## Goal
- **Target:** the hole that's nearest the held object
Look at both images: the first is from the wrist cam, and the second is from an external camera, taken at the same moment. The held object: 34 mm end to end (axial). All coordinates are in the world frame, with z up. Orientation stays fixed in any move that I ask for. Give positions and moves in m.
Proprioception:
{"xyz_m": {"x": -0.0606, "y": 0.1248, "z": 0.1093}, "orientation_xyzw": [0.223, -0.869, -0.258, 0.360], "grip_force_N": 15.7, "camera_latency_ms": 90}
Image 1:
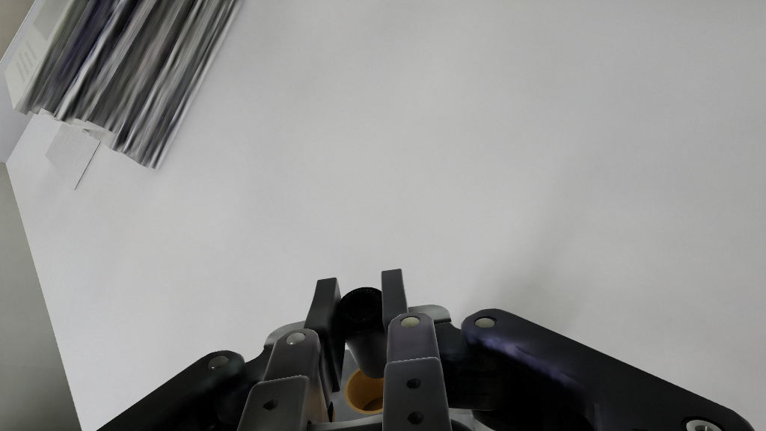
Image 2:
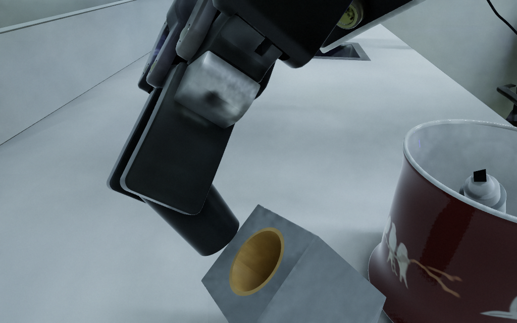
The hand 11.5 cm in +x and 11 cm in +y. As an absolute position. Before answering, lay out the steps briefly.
Now at {"x": -0.0606, "y": 0.1248, "z": 0.1093}
Move by {"x": 0.1150, "y": 0.1100, "z": 0.0000}
x: -0.0606 + 0.1150 = 0.0544
y: 0.1248 + 0.1100 = 0.2348
z: 0.1093 + 0.0000 = 0.1093
Answer: {"x": 0.0544, "y": 0.2348, "z": 0.1093}
